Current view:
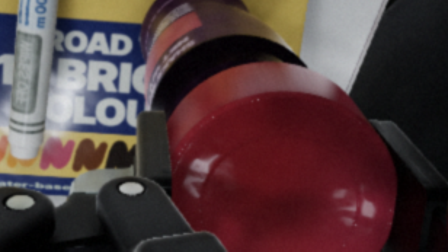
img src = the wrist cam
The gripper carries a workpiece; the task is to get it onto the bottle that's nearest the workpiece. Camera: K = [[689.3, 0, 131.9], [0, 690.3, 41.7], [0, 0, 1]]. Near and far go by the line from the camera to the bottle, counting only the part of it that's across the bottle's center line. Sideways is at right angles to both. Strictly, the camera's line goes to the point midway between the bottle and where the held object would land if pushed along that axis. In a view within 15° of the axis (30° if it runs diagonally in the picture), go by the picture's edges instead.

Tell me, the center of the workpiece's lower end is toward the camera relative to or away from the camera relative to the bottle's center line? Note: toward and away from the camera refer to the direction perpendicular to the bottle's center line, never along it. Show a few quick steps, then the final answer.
Leading end at [263, 162], bottle at [243, 134]
Gap along the axis ≈ 25.1 mm
Pushed straight on, it lands at [243, 122]
Its miss has a component of 10.5 px toward the camera
Scale that way ≈ 3.44 px/mm
Offset = 10.5 / 3.44 = 3.1 mm
Final answer: Toward

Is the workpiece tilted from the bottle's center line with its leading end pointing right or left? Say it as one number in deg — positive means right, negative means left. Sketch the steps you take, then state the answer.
Leading end at [263, 162]
20 mm back along its center line: [278, 205]
If it were straight, that would be at [284, 203]
The difference has a component of 5.9 px left
At about 4.89 px/mm, that's 5.9 / 4.89 = 1.2 mm
Its rear end leans asin(1.2 / 20) = 3° that way, so its leading end points right
Final answer: 3
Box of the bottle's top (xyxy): [166, 59, 320, 204]
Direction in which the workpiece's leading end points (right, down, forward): [0.03, -0.27, 0.96]
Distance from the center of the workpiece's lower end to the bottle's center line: 3.3 mm
